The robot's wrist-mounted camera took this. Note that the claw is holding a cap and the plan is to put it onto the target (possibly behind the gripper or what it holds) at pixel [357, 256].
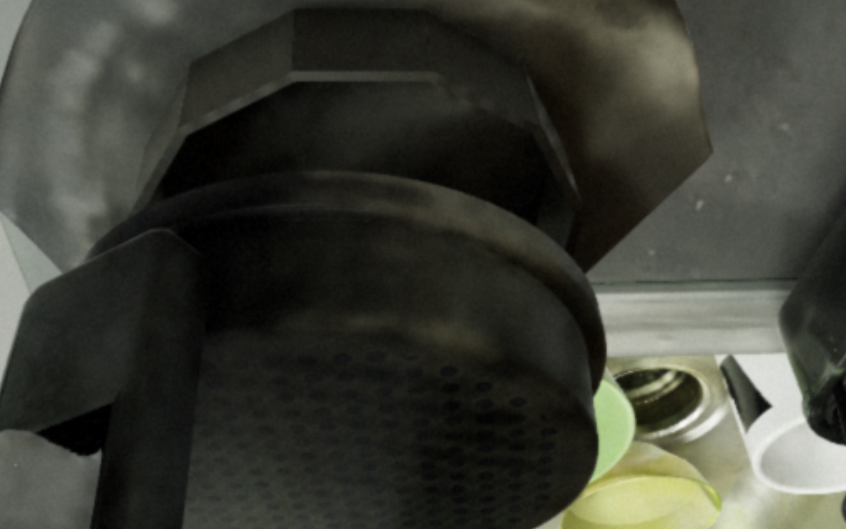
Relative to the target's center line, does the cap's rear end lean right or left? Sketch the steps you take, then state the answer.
Leading end at [331, 353]
10 mm back along its center line: [329, 417]
If it were straight, that would be at [331, 413]
The difference has a component of 2.8 px left
At about 7.53 px/mm, that's 2.8 / 7.53 = 0.4 mm
Its rear end leans asin(0.4 / 10) = 2° that way, so its leading end points right
Answer: left
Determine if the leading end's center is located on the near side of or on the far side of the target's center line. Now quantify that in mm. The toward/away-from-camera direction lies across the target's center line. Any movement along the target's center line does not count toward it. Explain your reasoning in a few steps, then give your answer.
Leading end at [331, 353], target at [357, 256]
Gap along the axis ≈ 9.1 mm
Pushed straight on, it lands at [330, 304]
Its miss has a component of 47.5 px to the far side
Scale that way ≈ 4.73 px/mm
Offset = 47.5 / 4.73 = 10.0 mm
Answer: far side, 10.0 mm
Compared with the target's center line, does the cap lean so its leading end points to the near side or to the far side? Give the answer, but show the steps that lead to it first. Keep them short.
Leading end at [331, 353]
10 mm back along its center line: [329, 417]
If it were straight, that would be at [331, 413]
The difference has a component of 4.0 px to the far side
At about 4.36 px/mm, that's 4.0 / 4.36 = 0.9 mm
Its rear end leans asin(0.9 / 10) = 5° that way, so its leading end points to the near side
Answer: near side
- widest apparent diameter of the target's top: 452 px
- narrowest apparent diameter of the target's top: 319 px
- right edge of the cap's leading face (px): [595, 354]
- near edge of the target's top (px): [355, 63]
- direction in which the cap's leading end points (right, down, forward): [0.01, -0.74, 0.67]
